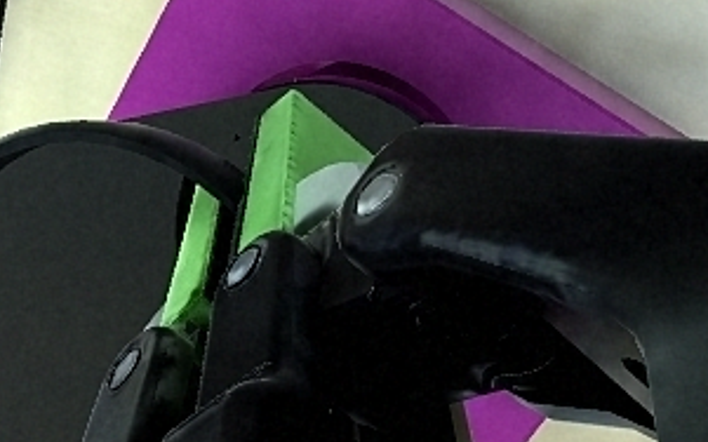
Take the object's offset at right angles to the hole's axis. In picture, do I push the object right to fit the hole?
No

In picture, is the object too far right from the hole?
Yes

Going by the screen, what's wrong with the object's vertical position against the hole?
It's low

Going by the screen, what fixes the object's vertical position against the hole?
Bring it higher

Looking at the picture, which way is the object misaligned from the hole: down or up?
Down
